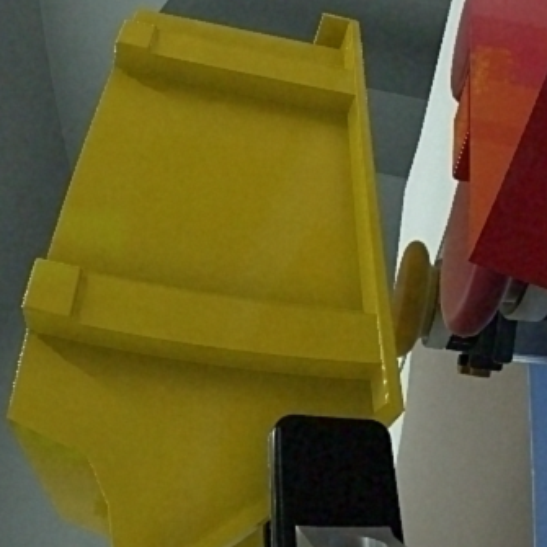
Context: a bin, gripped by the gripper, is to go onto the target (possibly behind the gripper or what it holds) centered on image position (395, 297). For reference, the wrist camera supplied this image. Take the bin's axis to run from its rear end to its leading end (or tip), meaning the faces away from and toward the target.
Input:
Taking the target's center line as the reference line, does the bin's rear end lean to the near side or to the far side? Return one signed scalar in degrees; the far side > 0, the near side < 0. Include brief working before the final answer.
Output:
If it were straight, the bin would be seen about 91° from end-on
It's seen about 77° from end-on
Its rear end leans 91 - 77 = 14° to the near side, so its leading end points to the far side
Final answer: -14
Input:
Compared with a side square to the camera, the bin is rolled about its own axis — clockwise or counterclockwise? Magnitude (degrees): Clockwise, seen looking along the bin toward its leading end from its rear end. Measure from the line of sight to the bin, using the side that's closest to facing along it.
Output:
35° counterclockwise
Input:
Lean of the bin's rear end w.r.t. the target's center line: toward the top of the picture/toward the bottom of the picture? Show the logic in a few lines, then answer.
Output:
Leading end at [324, 277]
50 mm back along its center line: [171, 254]
If it were straight, that would be at [177, 243]
The difference has a component of 11.3 px toward the bottom of the picture
At about 3.05 px/mm, that's 11.3 / 3.05 = 3.7 mm
Its rear end leans asin(3.7 / 50) = 4° that way, so its leading end points toward the top of the picture
Final answer: Down
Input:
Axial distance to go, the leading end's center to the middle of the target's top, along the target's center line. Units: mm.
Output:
24.3 mm
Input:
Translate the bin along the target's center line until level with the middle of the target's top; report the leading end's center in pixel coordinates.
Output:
[397, 291]
